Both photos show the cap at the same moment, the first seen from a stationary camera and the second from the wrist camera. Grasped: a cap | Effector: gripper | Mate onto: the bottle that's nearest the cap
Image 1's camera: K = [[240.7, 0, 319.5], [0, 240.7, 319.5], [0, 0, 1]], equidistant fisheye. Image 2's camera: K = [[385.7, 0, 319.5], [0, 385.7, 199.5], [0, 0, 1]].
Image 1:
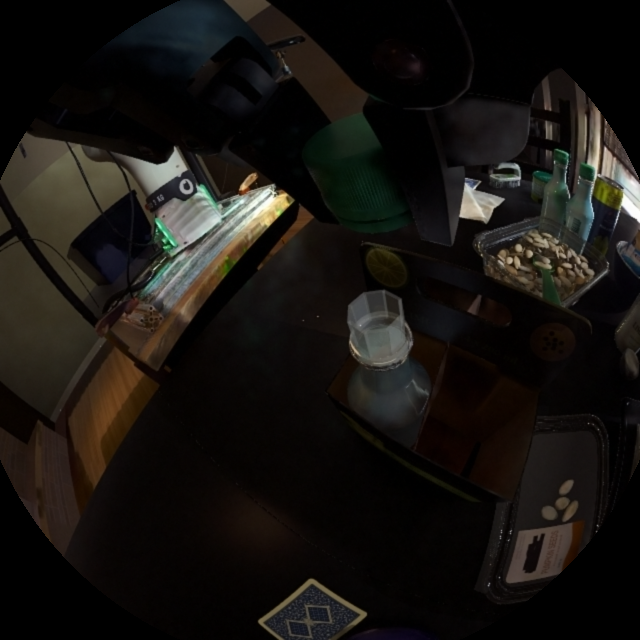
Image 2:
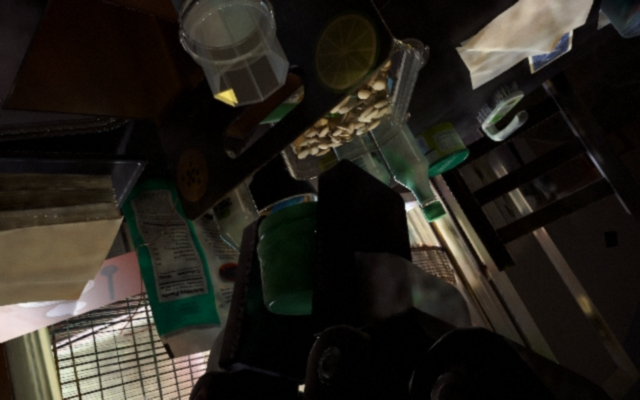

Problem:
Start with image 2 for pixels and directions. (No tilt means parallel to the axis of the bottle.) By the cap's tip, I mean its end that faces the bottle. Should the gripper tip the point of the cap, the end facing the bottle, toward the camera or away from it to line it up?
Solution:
Toward the camera

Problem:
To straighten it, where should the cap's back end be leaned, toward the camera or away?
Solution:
It should be leaned away from the camera.

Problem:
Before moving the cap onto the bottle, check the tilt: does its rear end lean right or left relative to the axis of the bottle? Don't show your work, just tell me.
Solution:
Left

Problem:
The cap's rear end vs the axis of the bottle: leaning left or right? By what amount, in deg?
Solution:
Left, 13 degrees

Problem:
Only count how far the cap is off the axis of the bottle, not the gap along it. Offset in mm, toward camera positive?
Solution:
-7.9 mm

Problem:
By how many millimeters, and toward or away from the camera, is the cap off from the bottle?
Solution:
7.9 mm away from the camera.

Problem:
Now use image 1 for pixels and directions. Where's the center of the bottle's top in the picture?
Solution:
x=375, y=310

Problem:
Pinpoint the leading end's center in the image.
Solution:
x=381, y=197

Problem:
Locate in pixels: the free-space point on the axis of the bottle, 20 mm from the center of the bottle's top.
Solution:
x=365, y=264

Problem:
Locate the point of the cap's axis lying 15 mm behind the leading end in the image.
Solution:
x=362, y=146

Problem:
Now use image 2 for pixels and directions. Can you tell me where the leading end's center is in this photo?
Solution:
x=309, y=224

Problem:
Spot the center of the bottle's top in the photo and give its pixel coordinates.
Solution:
x=251, y=80

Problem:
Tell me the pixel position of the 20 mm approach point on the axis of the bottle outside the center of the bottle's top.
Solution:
x=280, y=145

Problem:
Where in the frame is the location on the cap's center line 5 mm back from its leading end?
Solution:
x=312, y=243

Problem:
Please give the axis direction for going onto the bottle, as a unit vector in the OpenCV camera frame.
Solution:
[-0.40, -0.87, 0.29]

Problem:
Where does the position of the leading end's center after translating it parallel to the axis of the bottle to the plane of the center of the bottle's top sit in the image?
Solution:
x=254, y=99

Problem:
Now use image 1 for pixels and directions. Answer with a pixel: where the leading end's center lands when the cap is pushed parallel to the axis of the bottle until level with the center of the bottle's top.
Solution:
x=397, y=304
